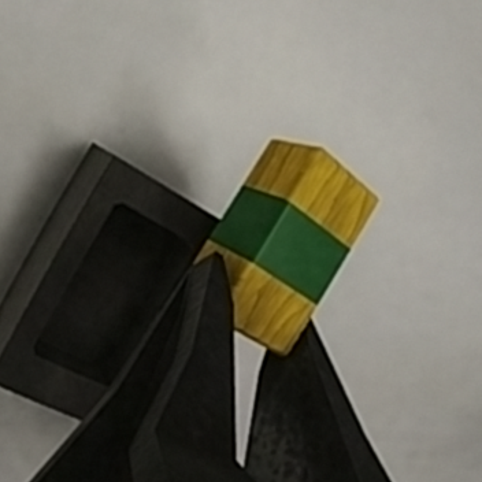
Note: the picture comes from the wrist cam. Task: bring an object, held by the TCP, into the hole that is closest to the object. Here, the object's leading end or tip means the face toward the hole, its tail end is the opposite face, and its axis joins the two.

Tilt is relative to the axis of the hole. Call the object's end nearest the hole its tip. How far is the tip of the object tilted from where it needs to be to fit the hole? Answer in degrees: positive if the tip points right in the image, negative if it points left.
-5°
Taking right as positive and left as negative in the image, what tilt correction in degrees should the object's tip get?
5°
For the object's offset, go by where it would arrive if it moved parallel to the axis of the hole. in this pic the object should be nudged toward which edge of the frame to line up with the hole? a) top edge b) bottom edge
b
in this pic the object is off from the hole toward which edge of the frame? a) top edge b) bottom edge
a
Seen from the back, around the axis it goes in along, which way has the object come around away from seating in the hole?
Clockwise
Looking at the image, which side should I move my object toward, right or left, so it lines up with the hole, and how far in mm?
Left, 36 mm
